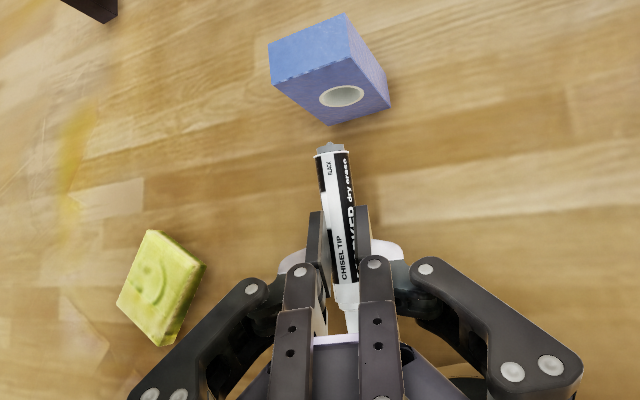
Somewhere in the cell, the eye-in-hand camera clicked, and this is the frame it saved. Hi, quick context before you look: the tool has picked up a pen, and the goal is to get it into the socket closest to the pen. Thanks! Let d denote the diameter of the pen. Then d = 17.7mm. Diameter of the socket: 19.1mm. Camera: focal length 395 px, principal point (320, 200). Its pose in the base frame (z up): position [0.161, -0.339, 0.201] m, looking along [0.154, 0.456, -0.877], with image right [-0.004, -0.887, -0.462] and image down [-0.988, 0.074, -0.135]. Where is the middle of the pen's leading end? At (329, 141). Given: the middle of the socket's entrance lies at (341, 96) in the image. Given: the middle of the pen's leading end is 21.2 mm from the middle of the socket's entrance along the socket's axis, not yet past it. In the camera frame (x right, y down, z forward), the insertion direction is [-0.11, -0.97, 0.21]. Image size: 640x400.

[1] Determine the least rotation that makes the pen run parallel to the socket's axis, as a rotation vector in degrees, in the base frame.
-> [-1, 10, 3]
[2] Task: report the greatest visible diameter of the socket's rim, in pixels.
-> 38
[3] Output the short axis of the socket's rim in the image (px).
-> 17
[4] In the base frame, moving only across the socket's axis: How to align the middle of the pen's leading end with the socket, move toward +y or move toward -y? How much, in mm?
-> 9.6 mm -y
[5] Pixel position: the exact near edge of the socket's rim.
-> (340, 87)
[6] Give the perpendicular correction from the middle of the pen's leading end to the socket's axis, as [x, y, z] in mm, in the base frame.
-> [1.2, -9.6, -0.1]
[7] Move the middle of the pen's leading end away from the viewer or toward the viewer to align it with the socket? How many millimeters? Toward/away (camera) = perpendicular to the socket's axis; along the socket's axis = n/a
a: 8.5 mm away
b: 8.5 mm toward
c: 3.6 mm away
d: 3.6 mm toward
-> d
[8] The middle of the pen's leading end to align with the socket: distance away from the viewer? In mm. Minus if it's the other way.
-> -3.6
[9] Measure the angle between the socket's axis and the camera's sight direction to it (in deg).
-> 64
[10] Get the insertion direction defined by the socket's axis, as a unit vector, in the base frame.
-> [0.99, 0.12, 0.00]
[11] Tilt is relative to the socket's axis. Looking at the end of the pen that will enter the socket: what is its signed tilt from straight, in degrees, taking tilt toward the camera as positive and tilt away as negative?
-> 10°
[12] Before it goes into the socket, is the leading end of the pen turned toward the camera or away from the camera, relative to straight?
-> toward
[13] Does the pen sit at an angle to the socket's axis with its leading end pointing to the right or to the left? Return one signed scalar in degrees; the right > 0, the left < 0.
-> -1
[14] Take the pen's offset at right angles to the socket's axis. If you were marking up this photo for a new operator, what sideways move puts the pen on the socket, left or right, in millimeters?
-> Right, 8.9 mm
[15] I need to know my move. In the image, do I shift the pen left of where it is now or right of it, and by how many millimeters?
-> Right of it, 8.9 mm
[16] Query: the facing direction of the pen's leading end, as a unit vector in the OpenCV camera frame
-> [-0.14, -0.99, 0.03]
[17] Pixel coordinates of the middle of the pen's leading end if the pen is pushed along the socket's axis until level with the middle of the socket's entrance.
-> (324, 102)
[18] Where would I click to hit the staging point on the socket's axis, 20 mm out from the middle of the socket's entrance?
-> (346, 134)
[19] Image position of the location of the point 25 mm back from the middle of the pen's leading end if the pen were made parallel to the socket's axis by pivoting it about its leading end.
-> (335, 190)
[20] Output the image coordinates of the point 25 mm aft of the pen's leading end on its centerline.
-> (336, 191)
